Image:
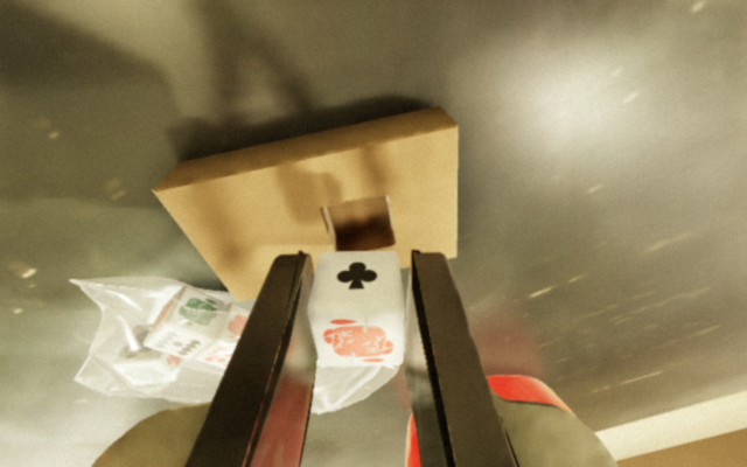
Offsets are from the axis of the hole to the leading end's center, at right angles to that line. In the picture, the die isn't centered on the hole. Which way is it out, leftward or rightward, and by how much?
Leftward, 1.2 mm
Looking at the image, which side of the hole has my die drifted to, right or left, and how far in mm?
Left, 1.2 mm
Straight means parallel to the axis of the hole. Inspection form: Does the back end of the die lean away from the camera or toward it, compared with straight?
The back end leans 5° toward the camera.
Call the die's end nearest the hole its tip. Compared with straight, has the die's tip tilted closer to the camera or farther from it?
Farther from the camera.
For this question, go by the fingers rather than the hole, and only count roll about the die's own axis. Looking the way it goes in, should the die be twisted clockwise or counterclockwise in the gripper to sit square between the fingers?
It should be twisted clockwise in the gripper.
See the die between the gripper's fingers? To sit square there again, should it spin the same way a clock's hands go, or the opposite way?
It should spin the same way as a clock's hands, by 2°.
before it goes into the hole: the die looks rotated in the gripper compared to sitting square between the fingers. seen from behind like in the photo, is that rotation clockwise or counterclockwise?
counterclockwise
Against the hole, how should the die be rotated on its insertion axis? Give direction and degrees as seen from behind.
Anticlockwise 8°
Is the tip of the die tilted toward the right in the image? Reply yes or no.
yes
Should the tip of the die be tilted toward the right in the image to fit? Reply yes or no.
no
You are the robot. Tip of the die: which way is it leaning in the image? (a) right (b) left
a
